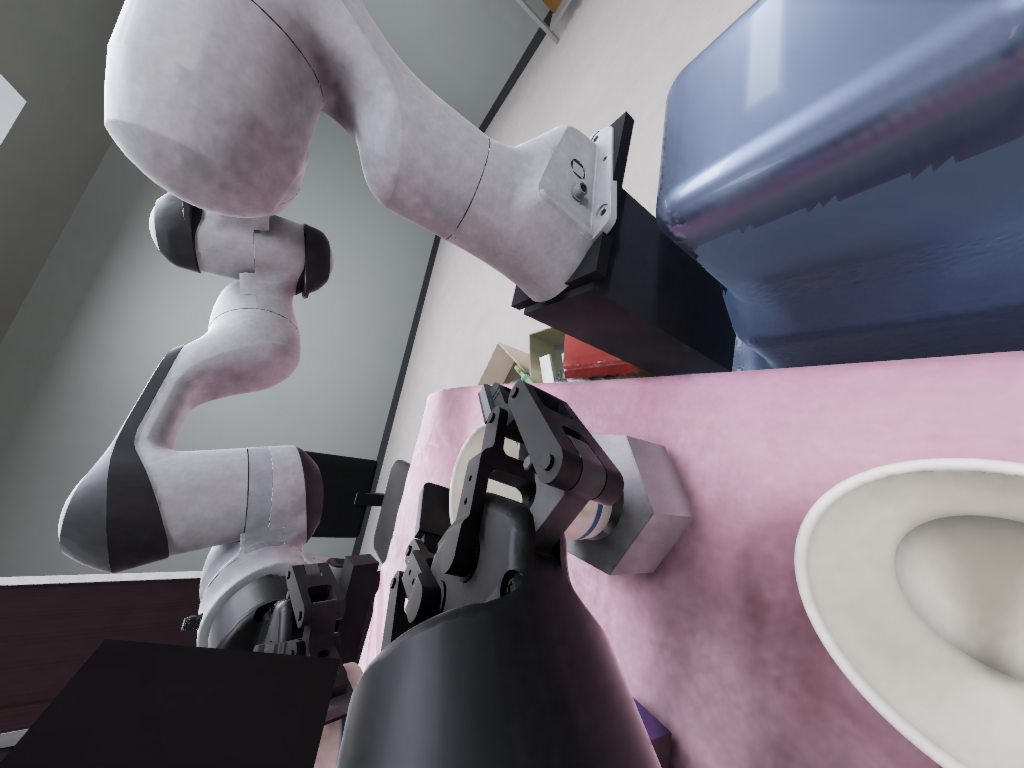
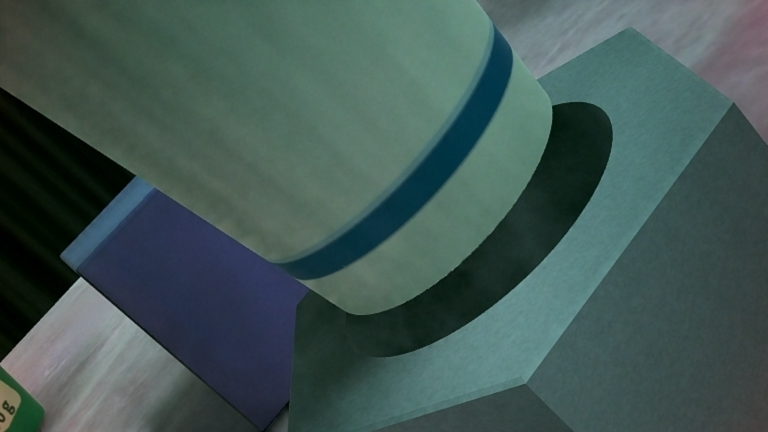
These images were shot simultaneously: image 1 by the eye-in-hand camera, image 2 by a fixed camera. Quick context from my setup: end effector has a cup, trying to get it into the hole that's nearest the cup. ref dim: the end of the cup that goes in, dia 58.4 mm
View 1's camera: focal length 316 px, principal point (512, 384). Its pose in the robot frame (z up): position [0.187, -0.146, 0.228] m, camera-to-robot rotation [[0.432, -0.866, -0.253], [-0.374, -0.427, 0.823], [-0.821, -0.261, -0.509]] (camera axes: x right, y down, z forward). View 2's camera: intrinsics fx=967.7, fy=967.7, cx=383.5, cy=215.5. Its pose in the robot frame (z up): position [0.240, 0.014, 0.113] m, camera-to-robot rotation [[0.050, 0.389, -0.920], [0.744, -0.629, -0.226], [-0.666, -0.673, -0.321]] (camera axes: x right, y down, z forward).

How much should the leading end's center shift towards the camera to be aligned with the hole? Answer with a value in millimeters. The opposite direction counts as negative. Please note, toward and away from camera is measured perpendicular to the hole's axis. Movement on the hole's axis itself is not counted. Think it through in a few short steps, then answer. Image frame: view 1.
View 1: leading end at (581, 497), hole at (588, 493)
View 2: leading end at (436, 195), hole at (470, 222)
Let g be the gap along the axis, d the offset away from view 1's camera, and s the offset downward in view 1
s ≈ 3.4 mm
In view 1 it looks 5.0 mm out along the axis: 0.68 g + 0.73 d - 0.01 s = 5.0
In view 2 it looks -0.9 mm across the axis (right is positive): 0.88 d - 0.47 s = -0.9
Solving: g = 6.6 mm, d = 0.8 mm
=> 0.8

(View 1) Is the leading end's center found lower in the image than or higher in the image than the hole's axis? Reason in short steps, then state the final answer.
Leading end at (581, 497), hole at (588, 493)
Gap along the axis ≈ 6.7 mm
Pushed straight in, it lands at (587, 498)
Its miss has a component of 5.1 px down in the image
Scale that way ≈ 1.48 px/mm
Offset = 5.1 / 1.48 = 3.4 mm
=> Lower

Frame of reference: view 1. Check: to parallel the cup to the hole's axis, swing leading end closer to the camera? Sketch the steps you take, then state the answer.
Leading end at (581, 497)
50 mm back along its center line: (527, 490)
If it were straight, that would be at (523, 491)
The difference has a component of 3.5 px closer to the camera
At about 0.98 px/mm, that's 3.5 / 0.98 = 3.6 mm
Its tail end leans asin(3.6 / 50) = 4° that way, so its leading end points farther from the camera
=> Yes

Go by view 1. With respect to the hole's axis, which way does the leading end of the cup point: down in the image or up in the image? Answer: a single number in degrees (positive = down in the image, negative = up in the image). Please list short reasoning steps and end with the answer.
Leading end at (581, 497)
50 mm back along its center line: (527, 490)
If it were straight, that would be at (523, 491)
The difference has a component of 1.4 px up in the image
At about 1.71 px/mm, that's 1.4 / 1.71 = 0.8 mm
Its tail end leans asin(0.8 / 50) = 1° that way, so its leading end points down in the image
=> 1
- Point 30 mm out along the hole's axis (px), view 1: (557, 489)
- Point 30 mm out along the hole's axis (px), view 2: (353, 100)
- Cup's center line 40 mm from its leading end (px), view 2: (268, 39)
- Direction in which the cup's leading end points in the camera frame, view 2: [0.70, 0.62, 0.36]
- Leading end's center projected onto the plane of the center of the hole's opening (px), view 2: (461, 221)

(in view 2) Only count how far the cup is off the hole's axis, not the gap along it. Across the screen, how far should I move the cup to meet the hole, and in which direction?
0.9 mm to the right
